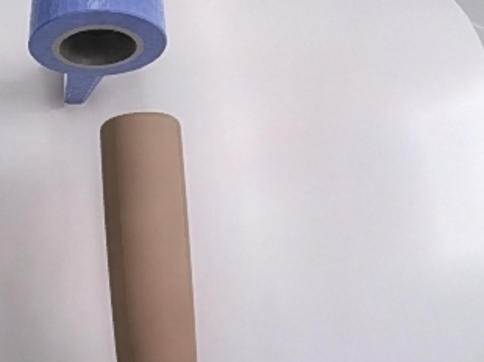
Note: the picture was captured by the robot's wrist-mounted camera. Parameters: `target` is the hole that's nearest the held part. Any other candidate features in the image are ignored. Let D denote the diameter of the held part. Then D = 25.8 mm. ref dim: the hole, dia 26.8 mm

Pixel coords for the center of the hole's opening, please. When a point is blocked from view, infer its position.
(97, 48)

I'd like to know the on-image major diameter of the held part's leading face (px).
78

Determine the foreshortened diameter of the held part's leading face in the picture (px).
20

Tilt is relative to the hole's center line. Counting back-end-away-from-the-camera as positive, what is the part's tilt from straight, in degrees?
2 degrees

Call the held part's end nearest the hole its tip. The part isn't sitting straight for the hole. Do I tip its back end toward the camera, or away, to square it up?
Toward

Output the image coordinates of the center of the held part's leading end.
(139, 120)

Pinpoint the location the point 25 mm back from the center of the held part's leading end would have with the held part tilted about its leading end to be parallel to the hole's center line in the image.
(145, 198)

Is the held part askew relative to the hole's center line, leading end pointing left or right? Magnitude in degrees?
0°

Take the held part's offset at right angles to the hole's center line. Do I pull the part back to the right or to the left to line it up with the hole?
left

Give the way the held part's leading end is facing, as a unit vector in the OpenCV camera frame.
[-0.07, -0.99, 0.12]

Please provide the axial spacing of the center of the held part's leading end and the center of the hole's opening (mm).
27.0

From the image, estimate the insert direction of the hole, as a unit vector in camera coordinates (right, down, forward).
[-0.07, -0.99, 0.15]

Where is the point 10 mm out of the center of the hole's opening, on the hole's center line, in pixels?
(98, 75)

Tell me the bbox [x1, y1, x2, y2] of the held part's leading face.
[100, 109, 179, 130]

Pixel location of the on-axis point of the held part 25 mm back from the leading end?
(145, 199)

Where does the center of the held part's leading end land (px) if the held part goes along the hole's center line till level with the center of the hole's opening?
(135, 46)

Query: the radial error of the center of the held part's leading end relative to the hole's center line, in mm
12.8
